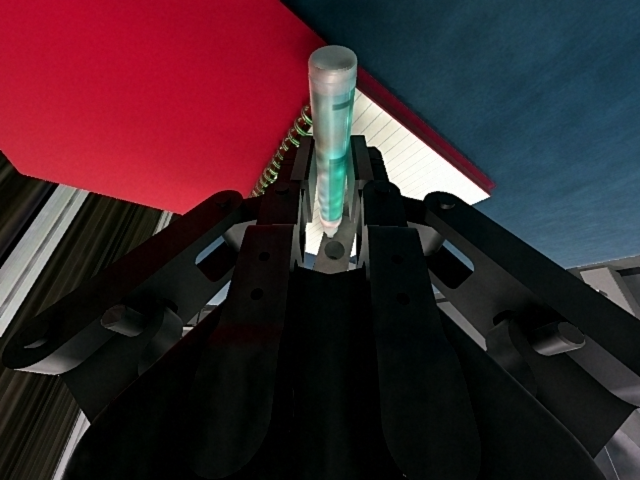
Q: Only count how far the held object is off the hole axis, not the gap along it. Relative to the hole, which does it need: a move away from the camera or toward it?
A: toward
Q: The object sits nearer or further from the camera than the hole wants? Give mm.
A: Further, 8 mm.
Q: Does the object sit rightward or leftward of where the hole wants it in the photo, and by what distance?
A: Leftward, 6 mm
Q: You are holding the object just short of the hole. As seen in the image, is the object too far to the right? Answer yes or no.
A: No
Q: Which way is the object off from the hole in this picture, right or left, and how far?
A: Left, 6 mm
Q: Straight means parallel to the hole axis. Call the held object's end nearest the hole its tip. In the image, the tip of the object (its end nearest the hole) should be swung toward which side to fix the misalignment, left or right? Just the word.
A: left
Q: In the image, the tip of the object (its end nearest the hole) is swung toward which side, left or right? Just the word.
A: right
